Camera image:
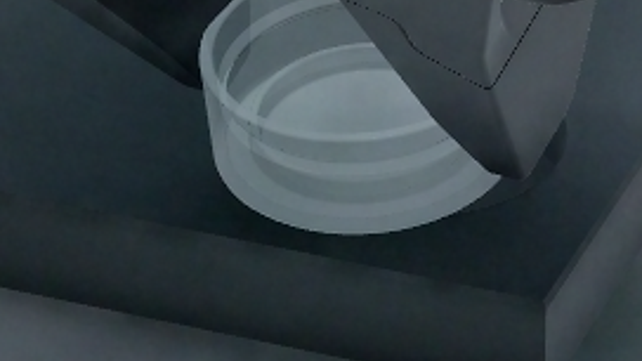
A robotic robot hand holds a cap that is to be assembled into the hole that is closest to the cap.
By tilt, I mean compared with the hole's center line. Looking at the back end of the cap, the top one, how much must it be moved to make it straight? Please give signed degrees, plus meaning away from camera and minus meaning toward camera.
+6°
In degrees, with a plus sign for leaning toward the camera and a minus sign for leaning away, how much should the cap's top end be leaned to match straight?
-6°
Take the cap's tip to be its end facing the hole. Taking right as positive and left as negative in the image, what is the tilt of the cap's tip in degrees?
4°
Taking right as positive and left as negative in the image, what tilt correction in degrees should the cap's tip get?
-4°
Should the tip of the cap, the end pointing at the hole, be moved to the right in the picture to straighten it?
No
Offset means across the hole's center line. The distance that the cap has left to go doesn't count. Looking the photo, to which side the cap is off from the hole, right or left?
Left
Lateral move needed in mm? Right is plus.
3.2 mm
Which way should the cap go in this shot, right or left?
It should go right.
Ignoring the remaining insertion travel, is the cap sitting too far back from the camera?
No.
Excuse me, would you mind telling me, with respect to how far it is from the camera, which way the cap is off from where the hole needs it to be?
Too near the camera
